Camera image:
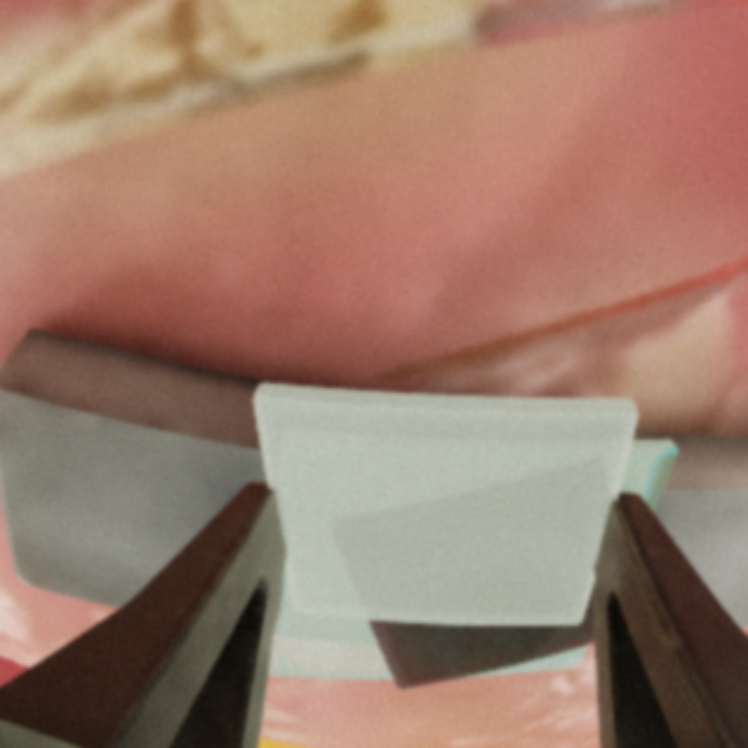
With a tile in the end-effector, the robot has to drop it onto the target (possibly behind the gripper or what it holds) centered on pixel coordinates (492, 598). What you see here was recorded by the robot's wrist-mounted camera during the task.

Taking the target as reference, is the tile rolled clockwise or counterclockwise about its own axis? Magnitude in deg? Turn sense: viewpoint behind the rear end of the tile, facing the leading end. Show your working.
Across its leading end, its midline runs from (278, 508) to (604, 523)
Matched to the target, that would run from (284, 527) to (607, 504)
So it's rolled about 10° clockwise
Final answer: clockwise, 10°
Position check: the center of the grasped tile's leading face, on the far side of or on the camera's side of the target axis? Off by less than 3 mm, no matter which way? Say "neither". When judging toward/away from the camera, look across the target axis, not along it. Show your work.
Leading end at (441, 522), target at (492, 598)
Gap along the axis ≈ 8.2 mm
Pushed straight on, it lands at (432, 489)
Its miss has a component of 120.3 px towards the camera
Scale that way ≈ 3.63 px/mm
Offset = 120.3 / 3.63 = 33.1 mm
Final answer: camera's side
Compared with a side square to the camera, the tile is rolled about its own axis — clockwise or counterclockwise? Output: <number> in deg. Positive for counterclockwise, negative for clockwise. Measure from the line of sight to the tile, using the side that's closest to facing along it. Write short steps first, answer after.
Across its leading end, its midline runs from (278, 508) to (604, 523)
Square to the camera, that would run from (278, 507) to (604, 524)
So it's rolled about 1° counterclockwise
Final answer: +1
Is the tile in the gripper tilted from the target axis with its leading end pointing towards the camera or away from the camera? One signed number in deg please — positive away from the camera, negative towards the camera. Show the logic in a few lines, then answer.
Leading end at (441, 522)
10 mm back along its center line: (438, 571)
If it were straight, that would be at (453, 566)
The difference has a component of 2.0 px away from the camera
At about 4.41 px/mm, that's 2.0 / 4.41 = 0.5 mm
Its rear end leans asin(0.5 / 10) = 3° that way, so its leading end points towards the camera
Final answer: -3
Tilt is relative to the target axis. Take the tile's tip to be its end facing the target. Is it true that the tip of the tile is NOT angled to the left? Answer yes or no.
yes
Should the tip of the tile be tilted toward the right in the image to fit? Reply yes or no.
no
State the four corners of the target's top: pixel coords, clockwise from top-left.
(332, 530), (609, 462), (611, 638), (396, 694)
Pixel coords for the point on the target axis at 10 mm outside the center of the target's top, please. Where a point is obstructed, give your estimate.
(504, 636)
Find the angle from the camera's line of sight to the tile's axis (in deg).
49°
